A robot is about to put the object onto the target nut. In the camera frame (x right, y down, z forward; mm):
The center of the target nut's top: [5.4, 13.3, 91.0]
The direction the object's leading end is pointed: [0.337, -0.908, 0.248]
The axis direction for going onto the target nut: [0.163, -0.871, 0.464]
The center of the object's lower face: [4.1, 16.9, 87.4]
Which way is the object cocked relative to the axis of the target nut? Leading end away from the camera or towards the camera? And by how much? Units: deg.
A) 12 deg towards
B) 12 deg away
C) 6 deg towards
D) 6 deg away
A

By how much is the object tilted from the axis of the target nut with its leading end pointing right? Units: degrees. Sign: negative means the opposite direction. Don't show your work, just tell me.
+11

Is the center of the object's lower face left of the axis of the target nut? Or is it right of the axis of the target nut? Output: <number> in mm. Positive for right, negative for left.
-1

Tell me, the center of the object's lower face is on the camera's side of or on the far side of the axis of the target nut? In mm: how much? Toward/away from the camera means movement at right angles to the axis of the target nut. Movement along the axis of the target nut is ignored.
2 mm to the camera's side
